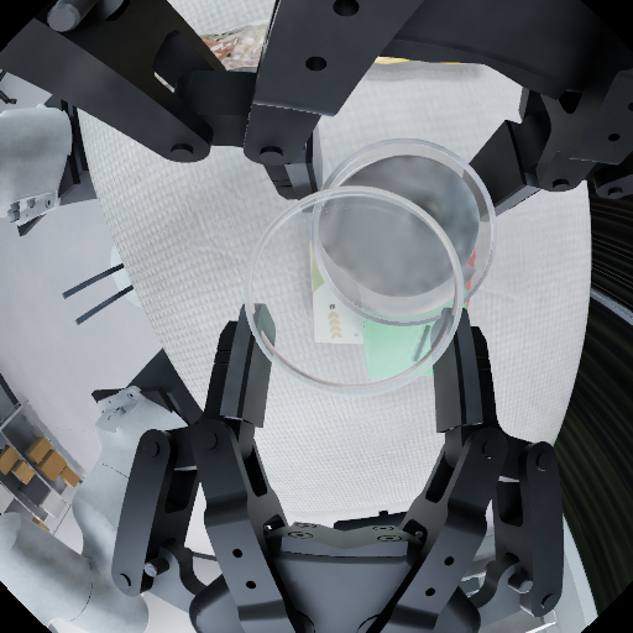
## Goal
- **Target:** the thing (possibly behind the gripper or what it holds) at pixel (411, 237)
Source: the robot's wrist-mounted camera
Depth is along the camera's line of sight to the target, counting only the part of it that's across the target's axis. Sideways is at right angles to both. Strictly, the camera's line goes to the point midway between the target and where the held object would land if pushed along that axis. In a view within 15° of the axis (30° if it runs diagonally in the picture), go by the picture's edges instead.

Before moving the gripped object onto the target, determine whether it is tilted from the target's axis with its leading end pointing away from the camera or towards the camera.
away

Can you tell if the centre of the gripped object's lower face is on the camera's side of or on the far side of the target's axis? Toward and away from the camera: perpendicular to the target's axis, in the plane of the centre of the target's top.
far side
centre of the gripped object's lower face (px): (354, 297)
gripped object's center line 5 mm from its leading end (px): (355, 303)
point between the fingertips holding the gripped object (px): (354, 324)
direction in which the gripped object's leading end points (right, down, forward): [0.09, -0.38, 0.92]
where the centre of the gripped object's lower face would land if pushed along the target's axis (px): (353, 291)
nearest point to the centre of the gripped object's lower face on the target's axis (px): (415, 240)
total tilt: 3°
